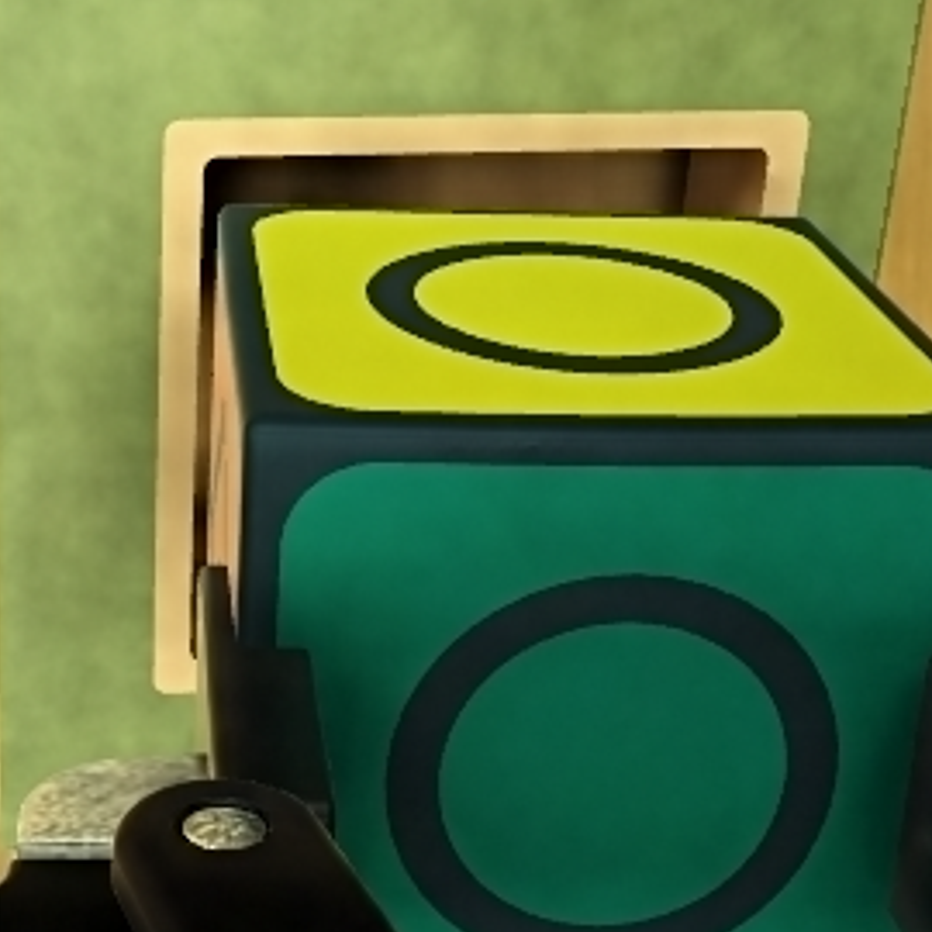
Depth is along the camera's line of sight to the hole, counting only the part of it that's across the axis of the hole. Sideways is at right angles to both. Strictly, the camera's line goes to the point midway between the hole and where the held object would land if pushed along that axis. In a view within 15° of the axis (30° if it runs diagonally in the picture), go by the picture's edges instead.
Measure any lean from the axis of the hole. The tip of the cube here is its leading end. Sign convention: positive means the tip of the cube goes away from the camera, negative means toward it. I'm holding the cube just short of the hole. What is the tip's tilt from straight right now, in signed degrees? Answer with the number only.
8
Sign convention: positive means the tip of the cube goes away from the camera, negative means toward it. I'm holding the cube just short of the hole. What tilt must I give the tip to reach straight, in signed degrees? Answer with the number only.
-8
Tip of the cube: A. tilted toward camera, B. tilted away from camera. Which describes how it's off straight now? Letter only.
B
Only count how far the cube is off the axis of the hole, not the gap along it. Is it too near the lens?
Yes
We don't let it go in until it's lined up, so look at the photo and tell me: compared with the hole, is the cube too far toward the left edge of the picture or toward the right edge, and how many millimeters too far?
Toward the left edge, 1.0 mm
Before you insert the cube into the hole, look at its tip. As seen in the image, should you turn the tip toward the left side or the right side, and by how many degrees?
The left side, 3 degrees
